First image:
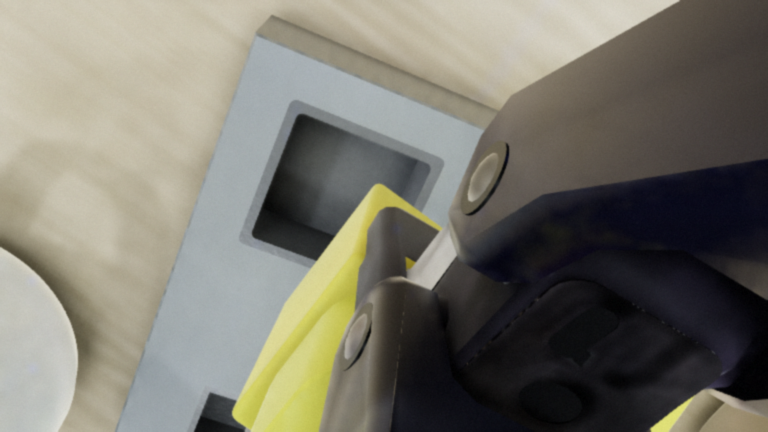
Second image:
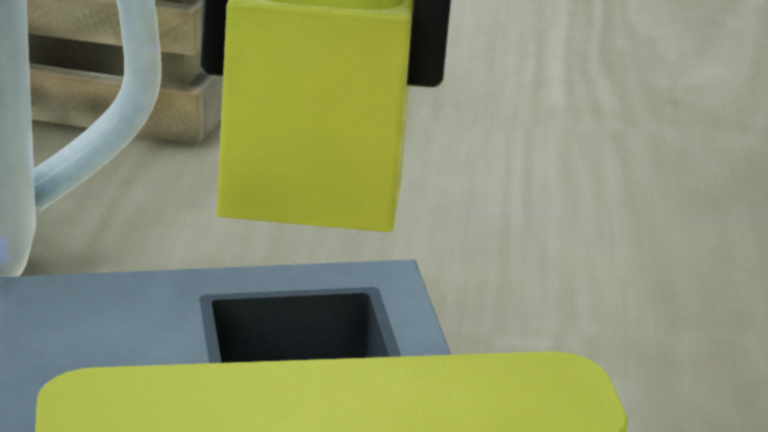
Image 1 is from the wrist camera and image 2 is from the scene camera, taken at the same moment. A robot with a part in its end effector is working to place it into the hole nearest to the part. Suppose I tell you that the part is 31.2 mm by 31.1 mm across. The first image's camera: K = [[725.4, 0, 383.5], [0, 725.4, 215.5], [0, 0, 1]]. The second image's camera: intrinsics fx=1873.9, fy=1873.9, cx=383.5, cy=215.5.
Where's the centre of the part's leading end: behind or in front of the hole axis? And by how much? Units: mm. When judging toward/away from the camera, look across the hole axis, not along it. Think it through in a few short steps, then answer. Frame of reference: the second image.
The second image: leading end at (312, 197), hole at (300, 336)
The first image: leading end at (396, 293), hole at (340, 201)
Let g be the gap along the axis, d the offset away from the second image's camera, and s the offset to the right in the second image
s ≈ 1.7 mm
In the second image it looks 25.1 mm out along the axis: 0.87 g + 0.5 d = 25.1
In the first image it looks 11.7 mm across the axis (right is positive): -0.9 d + 0.43 s = 11.7
Solving: g = 35.9 mm, d = -12.2 mm
Answer: in front, 12.2 mm
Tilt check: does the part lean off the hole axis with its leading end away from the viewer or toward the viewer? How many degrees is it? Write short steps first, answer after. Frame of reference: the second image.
If it were straight, the part would be seen about 64° from end-on
It's seen about 72° from end-on
Its rear end leans 72 - 64 = 8° away from the viewer, so its leading end points toward the viewer
Answer: toward, 8°
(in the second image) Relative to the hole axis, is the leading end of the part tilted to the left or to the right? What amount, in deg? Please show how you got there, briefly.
Leading end at (312, 197)
30 mm back along its center line: (323, 36)
If it were straight, that would be at (315, 43)
The difference has a component of 7.1 px to the right
At about 5.7 px/mm, that's 7.1 / 5.7 = 1.2 mm
Its rear end leans asin(1.2 / 30) = 2° that way, so its leading end points to the left
Answer: left, 2°
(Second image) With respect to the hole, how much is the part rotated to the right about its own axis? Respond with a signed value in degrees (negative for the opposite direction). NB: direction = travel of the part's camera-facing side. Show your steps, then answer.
Across its leading end, its midline runs from (227, 190) to (397, 205)
Matched to the hole, that would run from (227, 196) to (396, 199)
So it's rolled about 13° to the left
Answer: -13
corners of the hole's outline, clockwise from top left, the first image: (298, 111), (433, 165), (377, 283), (249, 236)
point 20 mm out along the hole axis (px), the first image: (337, 236)
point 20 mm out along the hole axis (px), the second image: (302, 245)
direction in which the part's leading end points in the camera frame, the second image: [-0.08, 0.95, 0.32]
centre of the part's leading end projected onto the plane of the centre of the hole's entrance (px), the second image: (308, 368)
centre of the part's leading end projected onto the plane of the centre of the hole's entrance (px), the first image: (389, 220)
